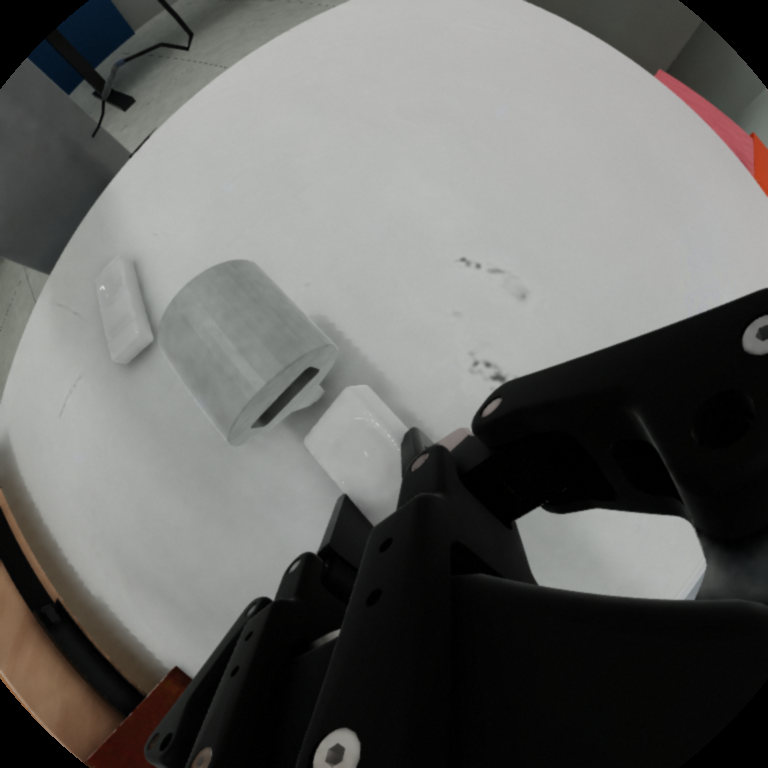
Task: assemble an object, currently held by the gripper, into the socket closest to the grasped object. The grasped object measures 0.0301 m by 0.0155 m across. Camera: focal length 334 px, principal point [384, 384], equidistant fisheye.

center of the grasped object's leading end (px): [332, 411]
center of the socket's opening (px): [285, 398]
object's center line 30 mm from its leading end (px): [386, 473]
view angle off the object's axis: 70.7°
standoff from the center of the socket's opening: 14.4 mm
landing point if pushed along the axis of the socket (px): [306, 383]
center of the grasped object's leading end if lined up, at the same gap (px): [312, 428]
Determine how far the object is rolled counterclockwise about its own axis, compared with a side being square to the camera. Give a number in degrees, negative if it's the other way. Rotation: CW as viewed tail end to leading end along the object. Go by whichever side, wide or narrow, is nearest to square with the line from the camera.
29.0
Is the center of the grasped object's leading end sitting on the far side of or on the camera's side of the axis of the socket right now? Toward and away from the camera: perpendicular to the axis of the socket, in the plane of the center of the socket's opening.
far side
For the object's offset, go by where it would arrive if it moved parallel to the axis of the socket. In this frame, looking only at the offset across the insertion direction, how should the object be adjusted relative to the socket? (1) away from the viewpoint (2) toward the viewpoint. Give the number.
2
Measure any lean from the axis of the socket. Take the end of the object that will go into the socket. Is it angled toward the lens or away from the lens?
Away from the lens
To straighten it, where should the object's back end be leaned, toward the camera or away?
It should be leaned away from the camera.
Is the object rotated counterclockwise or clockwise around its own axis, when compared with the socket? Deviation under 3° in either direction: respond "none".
counterclockwise
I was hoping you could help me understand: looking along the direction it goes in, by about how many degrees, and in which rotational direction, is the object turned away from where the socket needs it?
18.5° counterclockwise
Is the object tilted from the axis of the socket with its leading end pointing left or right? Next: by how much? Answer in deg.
right, 3.5°
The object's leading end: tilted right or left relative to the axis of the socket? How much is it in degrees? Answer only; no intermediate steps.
right, 3.5°
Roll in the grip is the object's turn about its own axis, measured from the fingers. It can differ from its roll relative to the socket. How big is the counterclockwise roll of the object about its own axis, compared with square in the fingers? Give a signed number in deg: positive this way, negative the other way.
12.0
